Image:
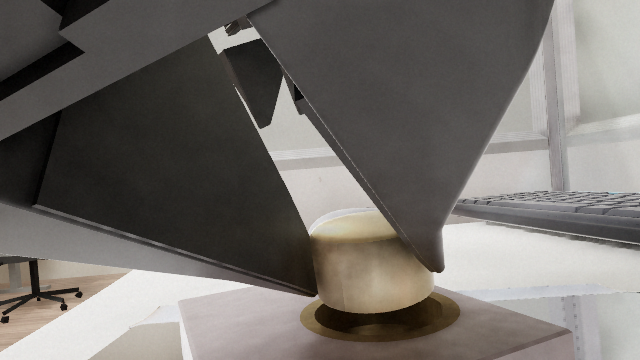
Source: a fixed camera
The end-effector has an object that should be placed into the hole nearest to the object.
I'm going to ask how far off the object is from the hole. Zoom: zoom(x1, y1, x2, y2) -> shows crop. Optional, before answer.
zoom(240, 130, 470, 360)
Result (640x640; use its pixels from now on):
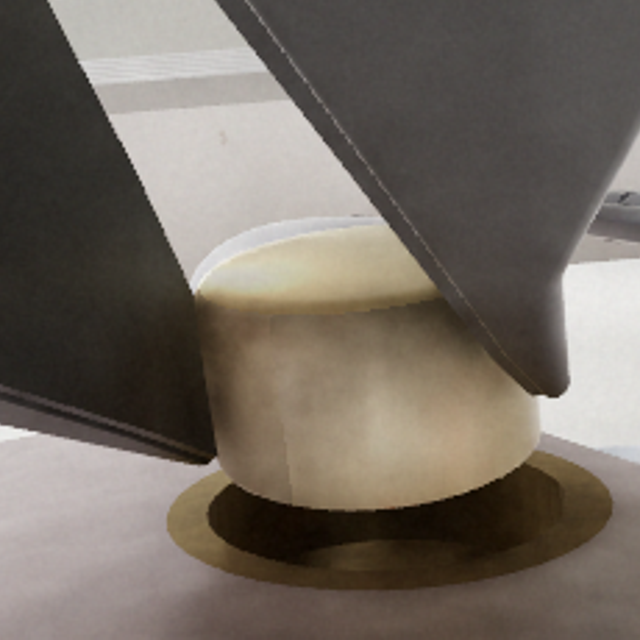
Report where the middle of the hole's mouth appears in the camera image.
[383, 498]
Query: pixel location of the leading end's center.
[375, 435]
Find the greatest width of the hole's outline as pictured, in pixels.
360 px
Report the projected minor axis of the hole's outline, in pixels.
123 px
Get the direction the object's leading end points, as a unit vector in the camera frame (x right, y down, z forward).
[0.14, 0.98, 0.13]
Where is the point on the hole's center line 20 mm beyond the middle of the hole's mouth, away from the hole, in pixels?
[364, 286]
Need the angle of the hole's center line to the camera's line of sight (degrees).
71 degrees
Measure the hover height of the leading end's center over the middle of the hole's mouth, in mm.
6 mm
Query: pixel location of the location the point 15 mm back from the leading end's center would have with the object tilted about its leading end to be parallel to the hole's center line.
[362, 275]
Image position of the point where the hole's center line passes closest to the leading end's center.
[377, 433]
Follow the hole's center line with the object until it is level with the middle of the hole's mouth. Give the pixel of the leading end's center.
[381, 501]
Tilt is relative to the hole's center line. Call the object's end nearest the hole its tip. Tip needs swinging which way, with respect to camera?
Toward the camera.
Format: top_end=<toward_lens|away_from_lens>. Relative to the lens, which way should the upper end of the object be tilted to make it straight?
top_end=away_from_lens
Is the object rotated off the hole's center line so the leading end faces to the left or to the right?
right
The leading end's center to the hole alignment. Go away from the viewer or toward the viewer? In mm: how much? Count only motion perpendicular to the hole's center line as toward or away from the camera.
away, 1 mm
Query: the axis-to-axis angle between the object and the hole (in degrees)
8 degrees
